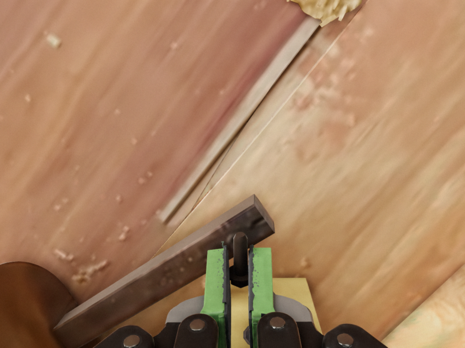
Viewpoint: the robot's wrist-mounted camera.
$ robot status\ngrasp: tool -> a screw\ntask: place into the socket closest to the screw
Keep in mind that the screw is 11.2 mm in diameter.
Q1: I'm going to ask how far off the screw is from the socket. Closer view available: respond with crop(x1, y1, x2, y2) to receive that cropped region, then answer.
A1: crop(140, 138, 350, 348)
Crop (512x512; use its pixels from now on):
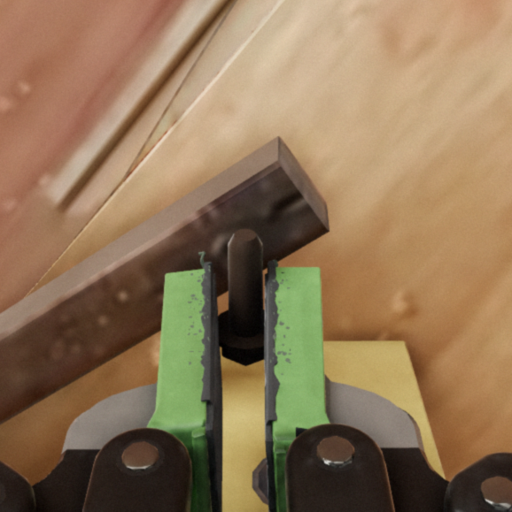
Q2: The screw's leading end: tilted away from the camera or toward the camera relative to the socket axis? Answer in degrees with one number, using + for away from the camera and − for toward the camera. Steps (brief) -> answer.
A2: Leading end at [246, 349]
20 mm back along its center line: [245, 248]
If it were straight, that would be at [243, 237]
The difference has a component of 9.1 px toward the camera
At about 2.42 px/mm, that's 9.1 / 2.42 = 3.8 mm
Its rear end leans asin(3.8 / 20) = 11° that way, so its leading end points away from the camera
=> 11
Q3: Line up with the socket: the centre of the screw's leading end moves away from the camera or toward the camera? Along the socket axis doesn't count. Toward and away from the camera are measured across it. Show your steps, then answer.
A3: Leading end at [246, 349], socket at [306, 480]
Gap along the axis ≈ 23.6 mm
Pushed straight in, it lands at [249, 473]
Its miss has a component of 6.3 px away from the camera
Scale that way ≈ 3.67 px/mm
Offset = 6.3 / 3.67 = 1.7 mm
=> Toward
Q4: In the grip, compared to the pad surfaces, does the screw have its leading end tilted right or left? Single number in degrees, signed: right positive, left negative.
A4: -1
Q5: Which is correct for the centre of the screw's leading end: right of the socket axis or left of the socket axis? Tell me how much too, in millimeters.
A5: Left, 9.8 mm
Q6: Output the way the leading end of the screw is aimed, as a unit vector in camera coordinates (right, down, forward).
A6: [0.02, 0.91, 0.40]
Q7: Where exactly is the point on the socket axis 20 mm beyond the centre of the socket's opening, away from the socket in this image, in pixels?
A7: [305, 374]
